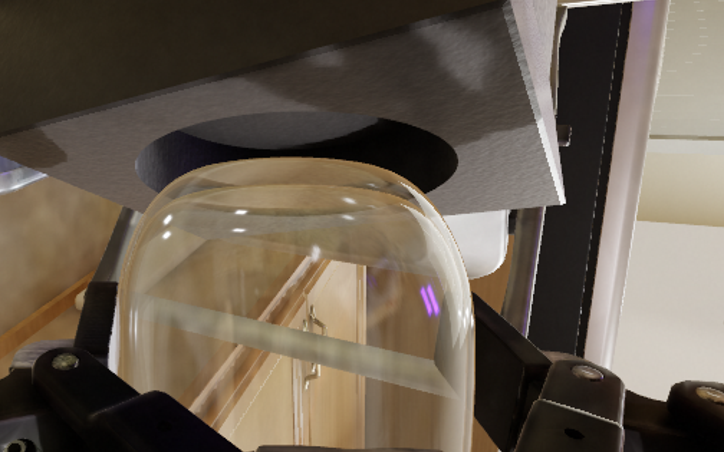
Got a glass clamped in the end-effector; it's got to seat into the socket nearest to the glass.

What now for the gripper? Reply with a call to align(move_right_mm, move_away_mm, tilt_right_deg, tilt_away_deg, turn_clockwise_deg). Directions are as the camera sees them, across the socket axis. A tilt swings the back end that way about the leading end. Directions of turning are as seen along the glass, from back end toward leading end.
align(0.7, 13.3, 0, -8, 0)
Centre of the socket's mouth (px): (289, 176)
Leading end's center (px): (286, 174)
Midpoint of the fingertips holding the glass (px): (273, 303)
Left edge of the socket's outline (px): (138, 177)
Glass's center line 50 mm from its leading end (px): (285, 377)
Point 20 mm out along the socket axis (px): (289, 247)
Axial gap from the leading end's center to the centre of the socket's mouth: 0.0042 m
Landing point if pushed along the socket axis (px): (286, 159)
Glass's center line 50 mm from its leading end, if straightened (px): (286, 379)
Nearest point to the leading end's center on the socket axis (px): (289, 190)
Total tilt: 8°
